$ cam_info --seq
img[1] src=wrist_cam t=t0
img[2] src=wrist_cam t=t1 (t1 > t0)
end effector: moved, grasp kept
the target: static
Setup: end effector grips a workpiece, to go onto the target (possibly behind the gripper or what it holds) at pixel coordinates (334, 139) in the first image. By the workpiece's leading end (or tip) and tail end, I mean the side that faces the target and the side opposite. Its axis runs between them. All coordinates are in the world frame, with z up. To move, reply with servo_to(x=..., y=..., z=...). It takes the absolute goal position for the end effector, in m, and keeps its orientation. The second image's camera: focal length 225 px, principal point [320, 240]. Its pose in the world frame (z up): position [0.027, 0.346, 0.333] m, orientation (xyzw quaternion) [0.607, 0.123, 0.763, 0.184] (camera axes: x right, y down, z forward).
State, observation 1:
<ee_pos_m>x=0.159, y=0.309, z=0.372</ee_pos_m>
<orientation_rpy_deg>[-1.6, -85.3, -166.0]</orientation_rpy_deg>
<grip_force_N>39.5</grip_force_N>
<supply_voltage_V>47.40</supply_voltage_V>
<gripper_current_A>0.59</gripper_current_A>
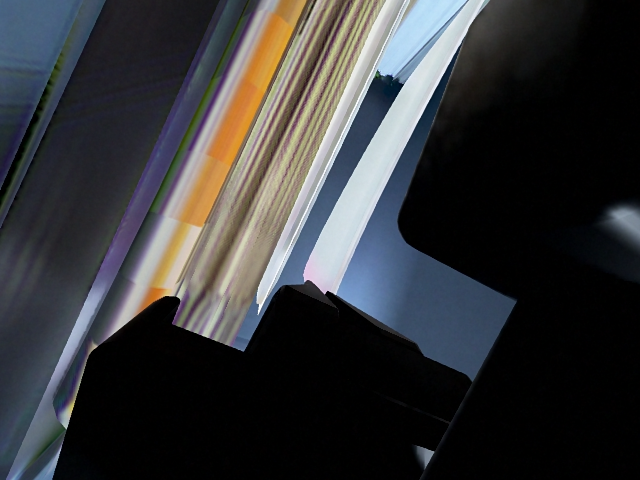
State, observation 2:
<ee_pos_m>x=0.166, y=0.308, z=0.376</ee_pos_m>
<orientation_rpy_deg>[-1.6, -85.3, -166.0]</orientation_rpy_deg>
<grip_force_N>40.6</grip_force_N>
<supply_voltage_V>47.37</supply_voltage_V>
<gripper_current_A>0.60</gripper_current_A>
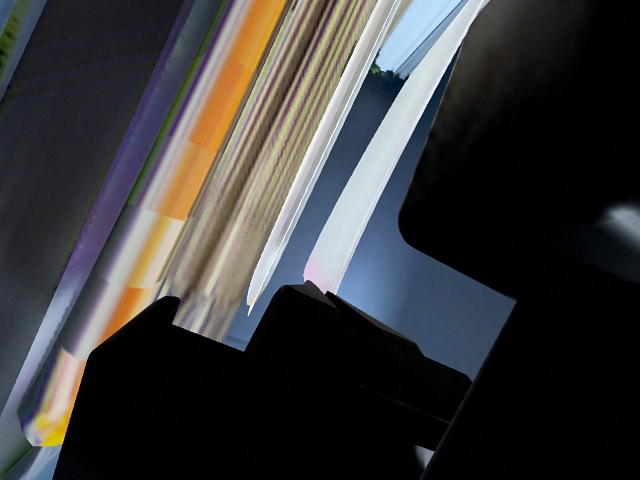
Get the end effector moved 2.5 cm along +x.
servo_to(x=0.191, y=0.308, z=0.376)

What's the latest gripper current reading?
0.60 A

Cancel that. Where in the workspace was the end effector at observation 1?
x=0.159, y=0.309, z=0.372
